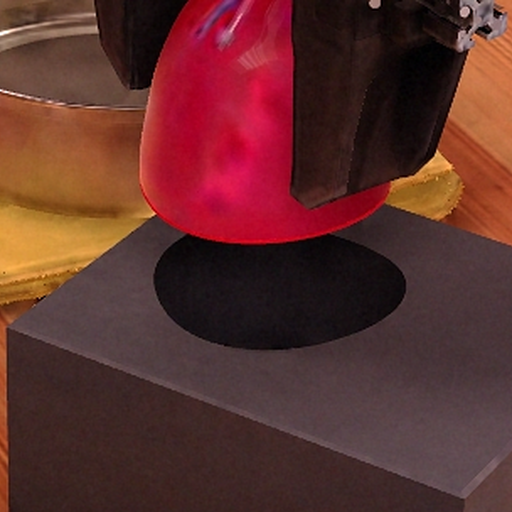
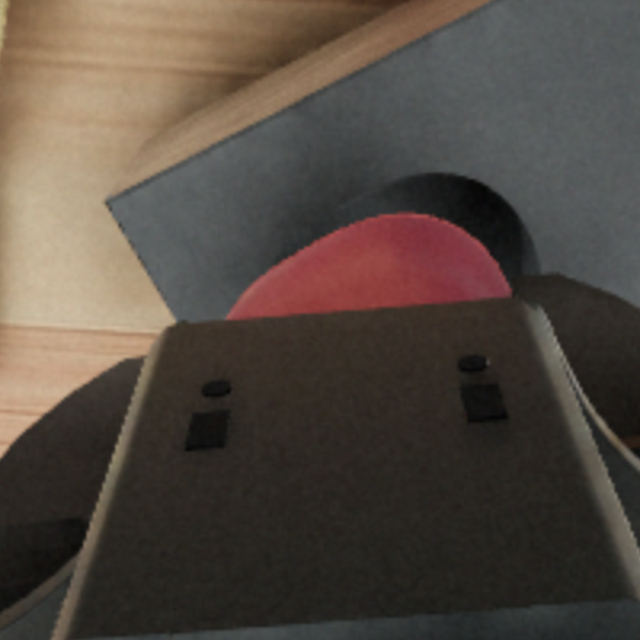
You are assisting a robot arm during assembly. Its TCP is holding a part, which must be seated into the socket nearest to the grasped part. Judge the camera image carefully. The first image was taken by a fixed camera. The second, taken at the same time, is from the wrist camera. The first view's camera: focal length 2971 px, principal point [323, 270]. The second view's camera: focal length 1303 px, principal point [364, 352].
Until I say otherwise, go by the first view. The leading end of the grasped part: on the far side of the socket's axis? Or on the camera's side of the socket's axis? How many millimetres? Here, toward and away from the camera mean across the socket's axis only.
far side, 3.9 mm

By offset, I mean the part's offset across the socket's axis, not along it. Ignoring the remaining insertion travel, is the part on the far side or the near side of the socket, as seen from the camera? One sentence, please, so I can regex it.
It is on the far side.

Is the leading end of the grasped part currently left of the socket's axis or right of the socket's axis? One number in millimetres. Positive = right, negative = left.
-3.1

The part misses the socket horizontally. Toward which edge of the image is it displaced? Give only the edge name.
left

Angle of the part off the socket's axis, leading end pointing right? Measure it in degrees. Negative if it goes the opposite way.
0
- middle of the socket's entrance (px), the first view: [277, 283]
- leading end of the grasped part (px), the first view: [263, 182]
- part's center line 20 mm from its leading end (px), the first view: [267, 77]
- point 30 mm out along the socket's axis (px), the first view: [283, 129]
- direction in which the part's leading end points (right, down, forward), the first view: [-0.04, 0.85, 0.52]
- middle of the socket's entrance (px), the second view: [408, 316]
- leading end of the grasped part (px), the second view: [376, 364]
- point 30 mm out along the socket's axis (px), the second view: [417, 397]
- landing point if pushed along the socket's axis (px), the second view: [374, 319]
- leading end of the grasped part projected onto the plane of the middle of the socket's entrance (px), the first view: [260, 270]
